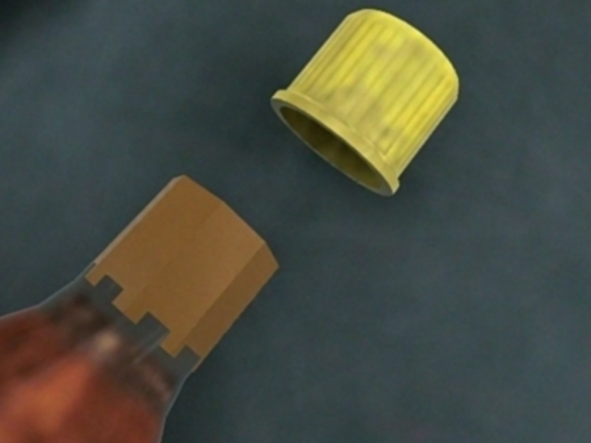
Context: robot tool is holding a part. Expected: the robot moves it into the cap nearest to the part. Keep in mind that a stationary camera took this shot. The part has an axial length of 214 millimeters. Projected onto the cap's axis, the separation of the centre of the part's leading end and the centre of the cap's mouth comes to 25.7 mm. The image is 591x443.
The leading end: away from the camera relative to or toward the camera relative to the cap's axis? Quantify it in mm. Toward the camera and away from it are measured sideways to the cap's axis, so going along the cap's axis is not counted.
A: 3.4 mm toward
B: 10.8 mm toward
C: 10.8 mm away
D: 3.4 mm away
B
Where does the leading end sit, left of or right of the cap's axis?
left
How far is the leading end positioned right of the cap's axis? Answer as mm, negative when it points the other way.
-7.3
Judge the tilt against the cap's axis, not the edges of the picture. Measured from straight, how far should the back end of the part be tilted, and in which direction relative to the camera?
12°, away from the camera
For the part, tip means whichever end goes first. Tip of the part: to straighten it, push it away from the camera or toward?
Toward
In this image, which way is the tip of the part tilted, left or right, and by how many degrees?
Right, 2 degrees
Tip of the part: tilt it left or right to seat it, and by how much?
Left by 2°
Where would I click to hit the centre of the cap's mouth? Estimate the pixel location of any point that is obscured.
(330, 148)
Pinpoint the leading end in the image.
(225, 221)
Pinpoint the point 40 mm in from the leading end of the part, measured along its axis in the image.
(64, 402)
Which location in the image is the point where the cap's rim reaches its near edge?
(339, 139)
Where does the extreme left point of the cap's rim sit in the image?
(279, 107)
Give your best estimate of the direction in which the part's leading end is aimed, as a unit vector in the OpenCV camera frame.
[0.62, -0.70, 0.36]
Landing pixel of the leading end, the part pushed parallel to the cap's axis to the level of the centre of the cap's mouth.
(308, 118)
